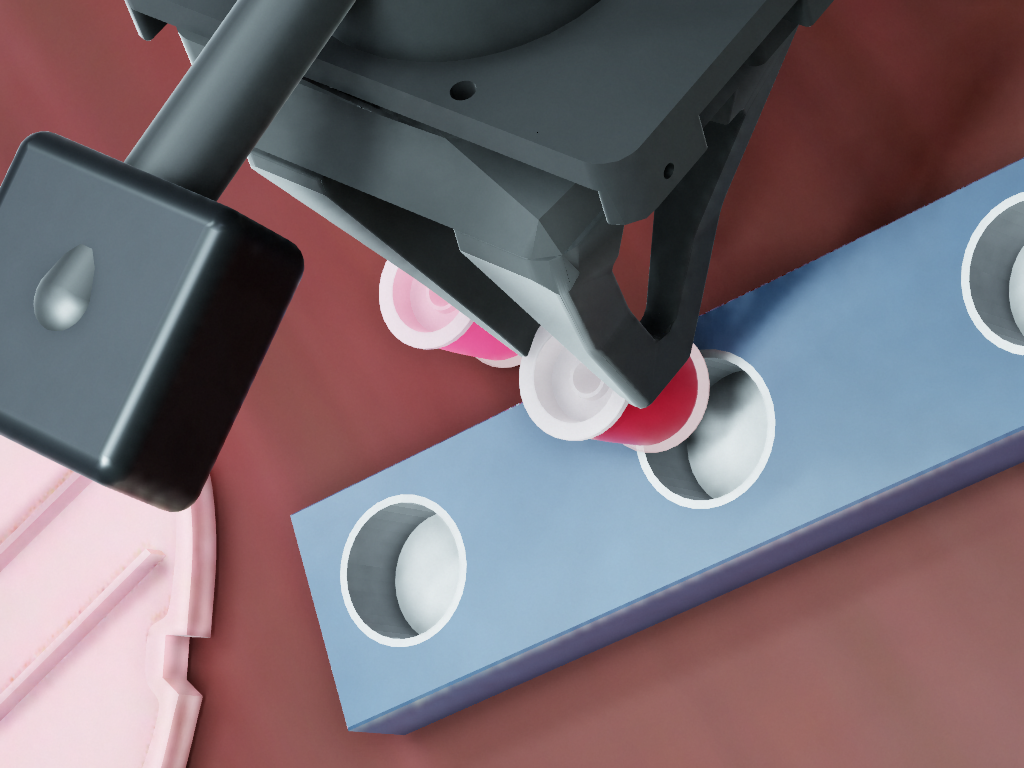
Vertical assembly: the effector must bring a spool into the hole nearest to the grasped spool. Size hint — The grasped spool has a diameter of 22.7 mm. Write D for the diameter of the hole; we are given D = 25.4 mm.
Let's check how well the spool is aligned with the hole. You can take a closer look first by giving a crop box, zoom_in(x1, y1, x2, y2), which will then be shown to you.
zoom_in(480, 220, 880, 620)
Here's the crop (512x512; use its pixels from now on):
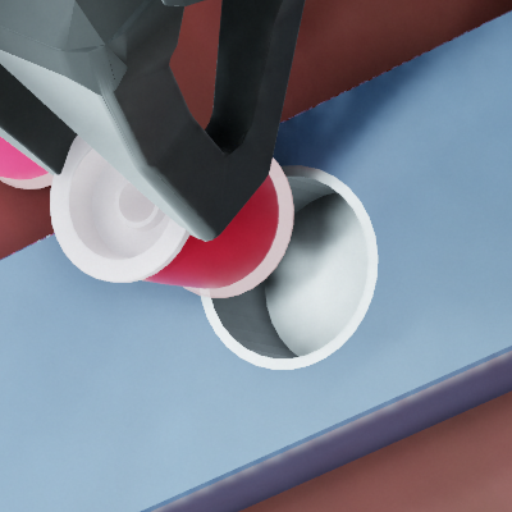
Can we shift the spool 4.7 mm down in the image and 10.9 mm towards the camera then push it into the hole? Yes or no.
Yes. It's already straight, so go ahead.
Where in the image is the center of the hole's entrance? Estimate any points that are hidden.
[287, 267]
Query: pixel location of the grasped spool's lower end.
[224, 217]
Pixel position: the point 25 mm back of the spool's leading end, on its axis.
[130, 199]
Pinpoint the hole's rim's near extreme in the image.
[365, 286]
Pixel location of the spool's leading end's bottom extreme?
[206, 297]
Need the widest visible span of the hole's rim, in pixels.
184 px
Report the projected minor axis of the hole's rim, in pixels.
158 px
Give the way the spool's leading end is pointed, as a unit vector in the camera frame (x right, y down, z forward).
[0.54, 0.09, 0.84]
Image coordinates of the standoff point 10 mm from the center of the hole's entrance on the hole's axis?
[250, 258]
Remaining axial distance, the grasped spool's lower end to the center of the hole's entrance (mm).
1.4 mm
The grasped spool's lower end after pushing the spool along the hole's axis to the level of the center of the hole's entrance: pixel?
[229, 218]
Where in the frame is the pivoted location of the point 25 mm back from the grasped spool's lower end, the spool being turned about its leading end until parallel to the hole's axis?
[130, 194]
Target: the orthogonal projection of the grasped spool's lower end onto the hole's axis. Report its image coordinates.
[282, 266]
